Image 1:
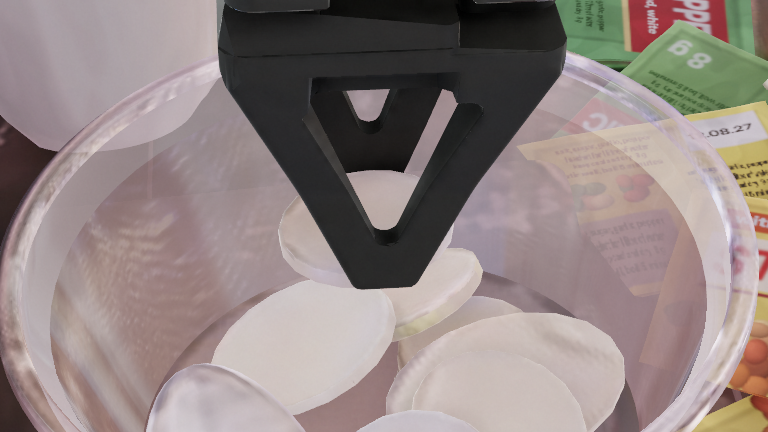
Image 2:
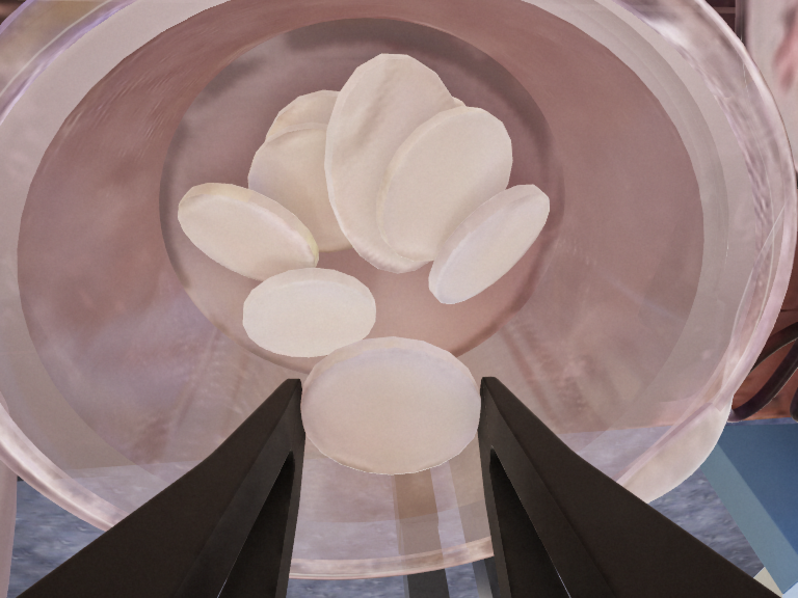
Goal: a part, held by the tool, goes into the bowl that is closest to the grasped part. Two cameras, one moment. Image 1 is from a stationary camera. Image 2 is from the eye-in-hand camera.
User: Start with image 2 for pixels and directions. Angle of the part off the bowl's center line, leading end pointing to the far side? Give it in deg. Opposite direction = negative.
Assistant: 0
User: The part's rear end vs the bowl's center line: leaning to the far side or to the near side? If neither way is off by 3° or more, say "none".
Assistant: none
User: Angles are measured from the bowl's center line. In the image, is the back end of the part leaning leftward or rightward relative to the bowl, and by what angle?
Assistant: Leftward, 3°
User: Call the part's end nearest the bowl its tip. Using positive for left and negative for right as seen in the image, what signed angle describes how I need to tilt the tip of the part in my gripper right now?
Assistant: 3°
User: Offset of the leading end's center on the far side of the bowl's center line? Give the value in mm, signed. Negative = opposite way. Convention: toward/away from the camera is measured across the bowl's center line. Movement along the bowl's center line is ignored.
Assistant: 2
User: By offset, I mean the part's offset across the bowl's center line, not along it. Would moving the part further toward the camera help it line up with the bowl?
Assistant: Yes
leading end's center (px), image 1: [367, 236]
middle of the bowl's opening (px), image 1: [373, 240]
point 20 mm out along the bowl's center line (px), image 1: [368, 176]
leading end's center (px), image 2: [391, 402]
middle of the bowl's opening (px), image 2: [387, 390]
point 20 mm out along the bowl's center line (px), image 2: [395, 467]
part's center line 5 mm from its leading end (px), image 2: [392, 420]
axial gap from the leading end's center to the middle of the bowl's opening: 2 mm
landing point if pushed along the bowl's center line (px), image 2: [390, 394]
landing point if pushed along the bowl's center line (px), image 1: [367, 243]
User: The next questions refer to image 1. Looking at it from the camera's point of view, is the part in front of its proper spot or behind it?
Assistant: front
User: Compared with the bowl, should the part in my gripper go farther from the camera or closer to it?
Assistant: It should go farther from the camera.
